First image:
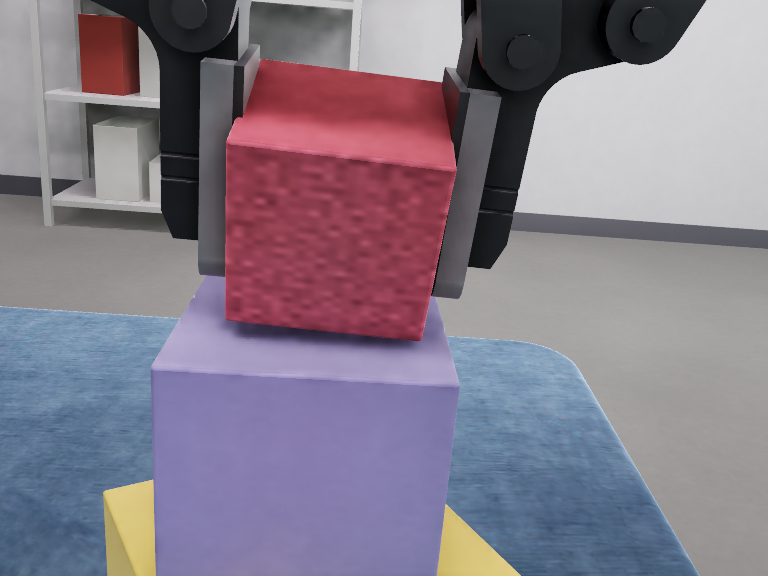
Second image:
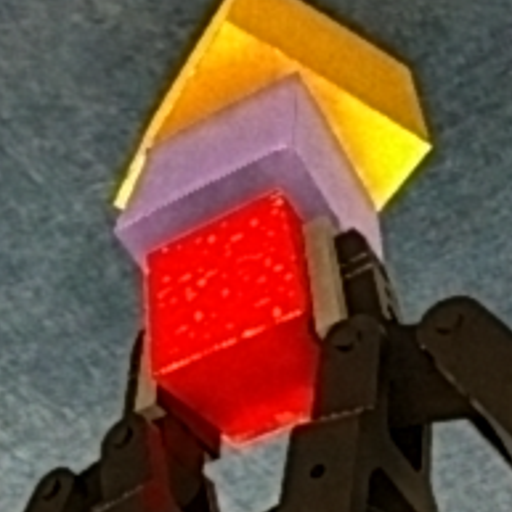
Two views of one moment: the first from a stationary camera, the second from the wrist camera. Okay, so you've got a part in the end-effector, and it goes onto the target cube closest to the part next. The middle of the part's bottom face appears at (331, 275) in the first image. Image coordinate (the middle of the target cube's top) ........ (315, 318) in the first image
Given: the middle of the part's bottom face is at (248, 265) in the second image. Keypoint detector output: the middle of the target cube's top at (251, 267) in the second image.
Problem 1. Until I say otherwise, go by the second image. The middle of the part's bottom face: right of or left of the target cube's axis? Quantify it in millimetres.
left, 0.9 mm
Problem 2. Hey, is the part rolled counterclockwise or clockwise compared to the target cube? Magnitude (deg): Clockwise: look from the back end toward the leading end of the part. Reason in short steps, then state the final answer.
Across its leading end, its midline runs from (185, 294) to (314, 234)
Matched to the target cube, that would run from (186, 295) to (314, 234)
So it's rolled about 1° clockwise
Answer: clockwise, 1 degree
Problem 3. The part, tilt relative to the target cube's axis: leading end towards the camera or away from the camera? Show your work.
Leading end at (248, 265)
30 mm back along its center line: (264, 368)
If it were straight, that would be at (236, 345)
The difference has a component of 23.2 px away from the camera
At about 3.7 px/mm, that's 23.2 / 3.7 = 6.3 mm
Its back end leans asin(6.3 / 30) = 12° that way, so its leading end points towards the camera
Answer: towards
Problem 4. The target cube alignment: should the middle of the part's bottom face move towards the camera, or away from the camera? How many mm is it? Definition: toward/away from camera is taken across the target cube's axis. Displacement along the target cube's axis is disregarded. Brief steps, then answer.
The second image: leading end at (248, 265), target cube at (251, 267)
The first image: leading end at (331, 275), target cube at (315, 318)
Let g be the gap along the axis, d the offset away from the second image's camera, and s the offset to the right in the second image
s ≈ -0.9 mm
In the second image it looks -0.3 mm out along the axis: 0.55 g + 0.83 d = -0.3
In the first image it looks 8.5 mm out along the axis: 0.93 g - 0.29 d - 0.23 s = 8.5
Solving: g = 7.3 mm, d = -5.2 mm
Answer: away, 5.2 mm
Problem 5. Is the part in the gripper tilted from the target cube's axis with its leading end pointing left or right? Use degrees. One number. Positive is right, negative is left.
-12
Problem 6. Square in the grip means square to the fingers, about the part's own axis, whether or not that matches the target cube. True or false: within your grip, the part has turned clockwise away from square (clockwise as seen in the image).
True
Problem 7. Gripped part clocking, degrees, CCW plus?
-2°
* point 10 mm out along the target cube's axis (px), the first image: (317, 268)
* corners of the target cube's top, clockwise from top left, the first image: (207, 269), (434, 283), (462, 385), (147, 367)
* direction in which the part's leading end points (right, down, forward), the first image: [-0.13, 0.80, 0.59]
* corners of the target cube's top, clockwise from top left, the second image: (110, 230), (292, 140), (388, 304), (218, 371)
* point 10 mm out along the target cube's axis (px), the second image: (248, 290)
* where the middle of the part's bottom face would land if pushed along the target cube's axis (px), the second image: (250, 248)
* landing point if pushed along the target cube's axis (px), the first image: (329, 310)
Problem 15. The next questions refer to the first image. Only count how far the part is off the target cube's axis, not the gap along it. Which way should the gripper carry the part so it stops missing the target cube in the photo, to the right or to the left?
It should carry it to the left.
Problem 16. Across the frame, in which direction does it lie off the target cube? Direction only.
right
